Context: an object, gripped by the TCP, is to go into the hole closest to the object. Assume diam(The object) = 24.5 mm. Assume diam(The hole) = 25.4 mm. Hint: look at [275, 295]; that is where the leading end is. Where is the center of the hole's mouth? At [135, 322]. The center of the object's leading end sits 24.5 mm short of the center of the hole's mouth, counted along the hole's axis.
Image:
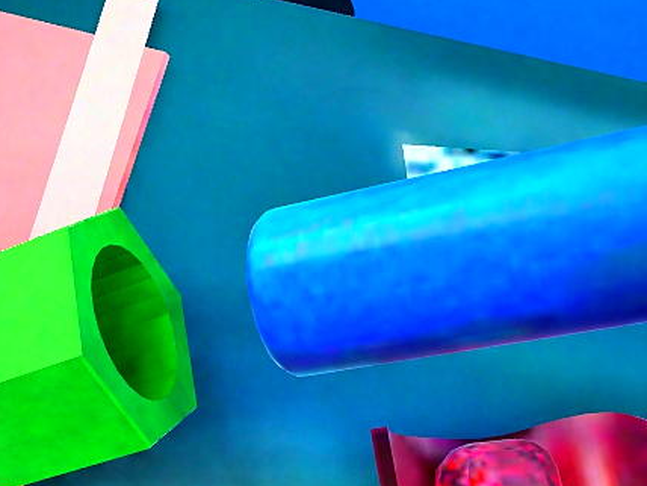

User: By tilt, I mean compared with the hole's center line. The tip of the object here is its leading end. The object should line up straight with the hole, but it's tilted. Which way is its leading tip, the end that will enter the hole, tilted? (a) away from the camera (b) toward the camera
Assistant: a
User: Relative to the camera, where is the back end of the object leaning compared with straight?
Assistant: Toward the camera
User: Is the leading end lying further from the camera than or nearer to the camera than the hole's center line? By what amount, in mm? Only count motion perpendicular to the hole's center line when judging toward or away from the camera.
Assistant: 4 mm nearer
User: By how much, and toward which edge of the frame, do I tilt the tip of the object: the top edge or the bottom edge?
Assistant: 7° toward the bottom edge
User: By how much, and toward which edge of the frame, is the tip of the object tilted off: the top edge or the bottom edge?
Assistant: 7° toward the top edge
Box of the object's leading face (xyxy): [240, 214, 306, 375]
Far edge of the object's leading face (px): [301, 286]
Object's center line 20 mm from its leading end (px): [407, 270]
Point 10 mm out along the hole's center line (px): [191, 303]
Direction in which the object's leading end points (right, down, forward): [-0.88, 0.16, 0.44]
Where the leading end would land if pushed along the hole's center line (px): [132, 343]
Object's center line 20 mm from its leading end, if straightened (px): [403, 252]
